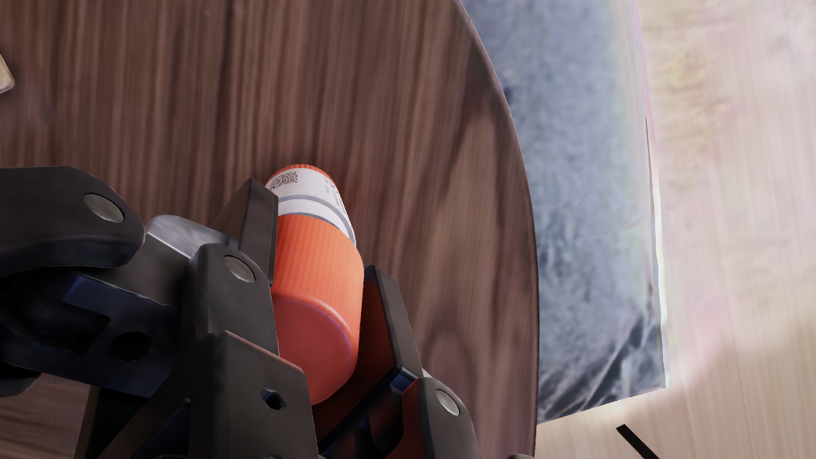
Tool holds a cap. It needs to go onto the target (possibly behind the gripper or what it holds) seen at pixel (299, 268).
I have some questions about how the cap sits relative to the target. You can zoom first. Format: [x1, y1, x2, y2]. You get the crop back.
[180, 130, 460, 410]
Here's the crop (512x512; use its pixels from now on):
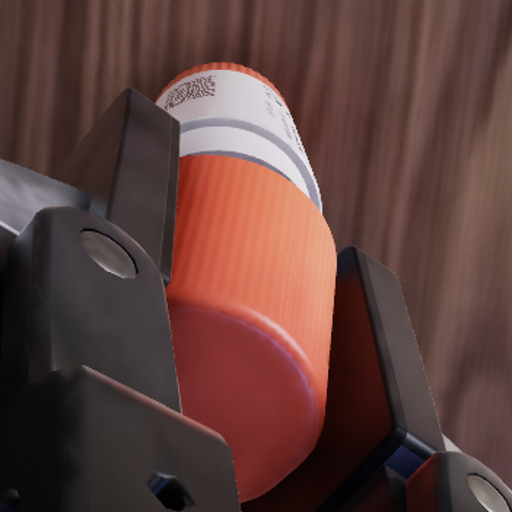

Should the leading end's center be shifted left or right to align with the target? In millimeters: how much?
Right, 0.3 mm

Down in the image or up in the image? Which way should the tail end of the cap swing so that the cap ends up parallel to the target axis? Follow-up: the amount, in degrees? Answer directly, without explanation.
Up, 20.6°

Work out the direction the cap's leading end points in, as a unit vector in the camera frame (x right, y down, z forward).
[-0.02, -0.51, 0.86]

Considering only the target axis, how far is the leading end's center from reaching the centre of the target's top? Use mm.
Hard to tell when looking along the axis: probably 0 to 15 mm. A side view would help.

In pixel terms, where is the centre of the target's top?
(217, 252)

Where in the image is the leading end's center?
(214, 259)

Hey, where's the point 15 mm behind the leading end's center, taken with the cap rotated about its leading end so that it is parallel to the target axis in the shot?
(213, 294)

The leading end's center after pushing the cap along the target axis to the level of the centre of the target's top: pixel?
(214, 247)

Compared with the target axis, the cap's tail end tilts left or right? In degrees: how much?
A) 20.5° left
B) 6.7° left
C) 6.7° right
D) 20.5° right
B
